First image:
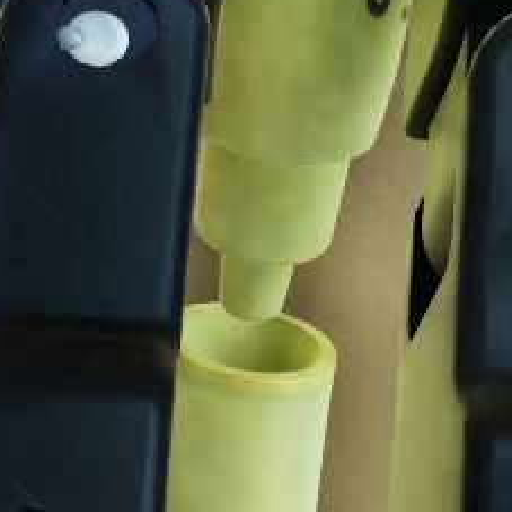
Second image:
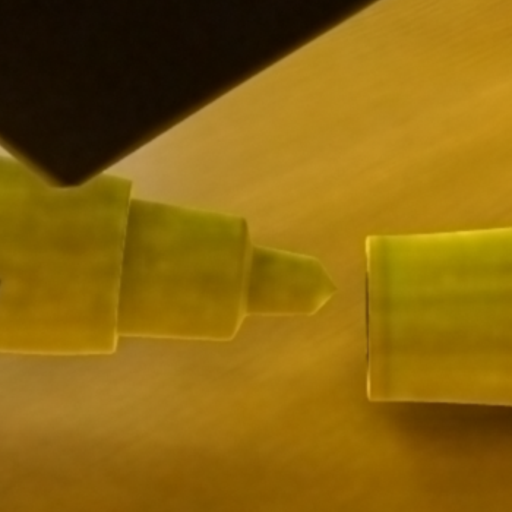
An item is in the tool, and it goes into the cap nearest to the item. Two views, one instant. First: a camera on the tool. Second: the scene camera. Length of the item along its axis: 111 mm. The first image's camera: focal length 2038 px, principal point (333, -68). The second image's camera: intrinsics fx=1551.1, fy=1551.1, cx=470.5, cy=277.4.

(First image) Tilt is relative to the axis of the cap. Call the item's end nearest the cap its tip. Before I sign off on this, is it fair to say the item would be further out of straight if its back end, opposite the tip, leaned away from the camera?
No
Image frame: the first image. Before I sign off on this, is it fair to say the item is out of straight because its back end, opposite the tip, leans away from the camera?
No
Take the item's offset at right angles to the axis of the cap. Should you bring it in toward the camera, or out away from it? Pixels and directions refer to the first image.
Out away from it
